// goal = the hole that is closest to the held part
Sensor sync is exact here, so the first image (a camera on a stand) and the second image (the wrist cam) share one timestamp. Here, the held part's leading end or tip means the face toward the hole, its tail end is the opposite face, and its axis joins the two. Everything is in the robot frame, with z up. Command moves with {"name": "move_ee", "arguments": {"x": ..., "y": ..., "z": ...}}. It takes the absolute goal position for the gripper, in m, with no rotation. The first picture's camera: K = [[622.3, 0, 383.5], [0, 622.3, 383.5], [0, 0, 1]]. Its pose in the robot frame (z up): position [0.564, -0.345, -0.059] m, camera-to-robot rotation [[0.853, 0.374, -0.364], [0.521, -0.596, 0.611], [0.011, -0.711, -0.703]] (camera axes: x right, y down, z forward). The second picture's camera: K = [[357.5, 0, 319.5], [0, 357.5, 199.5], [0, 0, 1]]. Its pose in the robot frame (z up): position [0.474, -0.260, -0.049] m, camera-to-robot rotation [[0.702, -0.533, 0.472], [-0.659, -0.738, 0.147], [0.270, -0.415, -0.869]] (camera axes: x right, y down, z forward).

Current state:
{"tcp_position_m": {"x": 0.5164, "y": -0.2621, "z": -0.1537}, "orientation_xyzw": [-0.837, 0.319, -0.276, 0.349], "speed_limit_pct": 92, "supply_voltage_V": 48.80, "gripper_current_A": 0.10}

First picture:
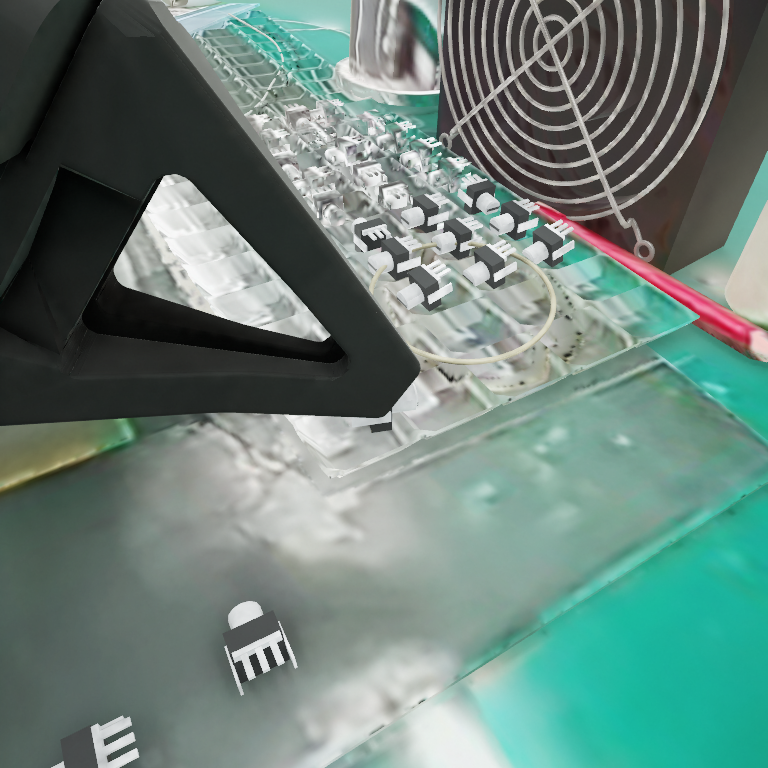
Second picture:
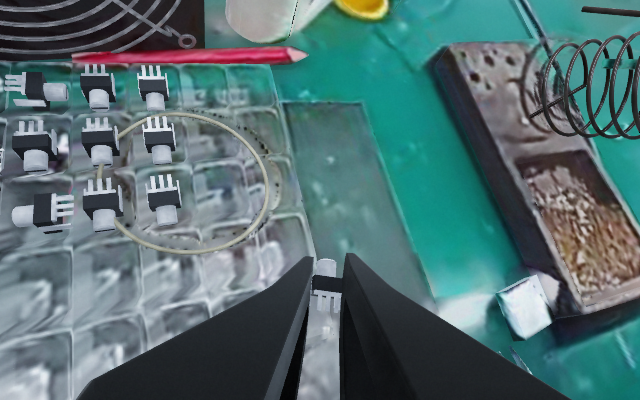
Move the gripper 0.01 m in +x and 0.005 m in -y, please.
{"name": "move_ee", "arguments": {"x": 0.5264, "y": -0.2671, "z": -0.1537}}
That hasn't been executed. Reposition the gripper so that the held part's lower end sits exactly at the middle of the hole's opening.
{"name": "move_ee", "arguments": {"x": 0.5102, "y": -0.2616, "z": -0.1631}}
